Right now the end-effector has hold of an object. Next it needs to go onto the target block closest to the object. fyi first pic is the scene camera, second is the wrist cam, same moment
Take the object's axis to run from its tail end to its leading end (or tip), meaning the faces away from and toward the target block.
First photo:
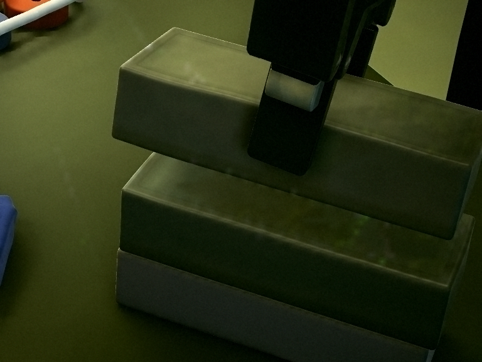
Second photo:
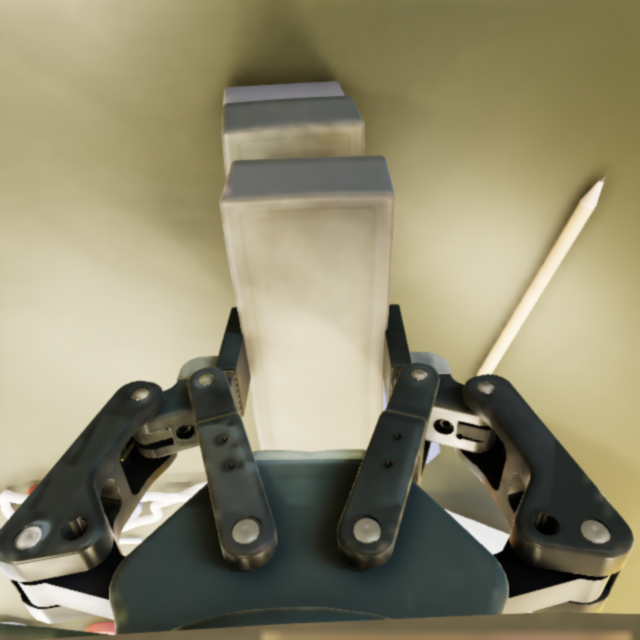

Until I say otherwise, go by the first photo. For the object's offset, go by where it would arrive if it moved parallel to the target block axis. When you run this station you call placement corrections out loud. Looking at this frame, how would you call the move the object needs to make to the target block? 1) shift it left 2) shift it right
2
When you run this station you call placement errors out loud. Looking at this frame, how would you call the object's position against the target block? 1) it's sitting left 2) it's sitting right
1
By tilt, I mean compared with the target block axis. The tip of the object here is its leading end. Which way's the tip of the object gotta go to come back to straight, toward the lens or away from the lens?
Away
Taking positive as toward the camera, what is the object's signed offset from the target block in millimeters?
+3 mm
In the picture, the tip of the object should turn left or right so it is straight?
right
